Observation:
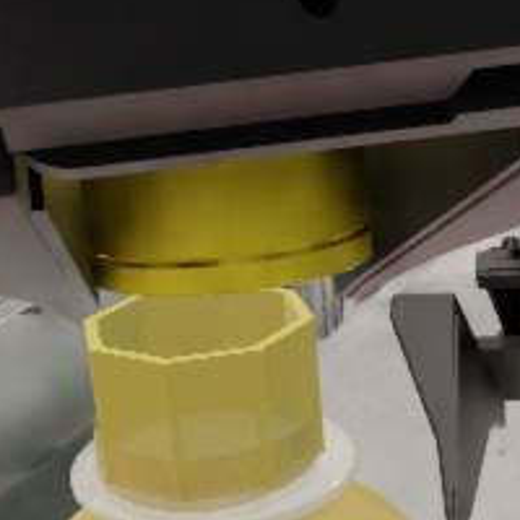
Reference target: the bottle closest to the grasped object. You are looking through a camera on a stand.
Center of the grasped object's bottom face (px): (229, 264)
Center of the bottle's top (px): (195, 318)
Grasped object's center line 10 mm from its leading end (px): (221, 176)
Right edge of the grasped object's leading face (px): (371, 249)
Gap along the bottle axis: 5 mm
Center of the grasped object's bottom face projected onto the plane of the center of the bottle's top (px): (233, 302)
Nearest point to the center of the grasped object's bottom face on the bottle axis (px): (191, 280)
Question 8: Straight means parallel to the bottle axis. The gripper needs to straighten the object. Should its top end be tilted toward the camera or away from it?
toward
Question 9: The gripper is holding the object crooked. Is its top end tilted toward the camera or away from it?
away
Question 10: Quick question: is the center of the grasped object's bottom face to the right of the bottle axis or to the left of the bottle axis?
Right
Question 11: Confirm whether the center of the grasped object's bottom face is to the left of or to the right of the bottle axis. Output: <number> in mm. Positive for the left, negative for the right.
-4
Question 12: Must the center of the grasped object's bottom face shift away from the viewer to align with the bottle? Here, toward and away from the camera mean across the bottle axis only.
No
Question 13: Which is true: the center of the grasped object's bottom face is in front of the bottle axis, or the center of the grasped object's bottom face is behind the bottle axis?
Behind
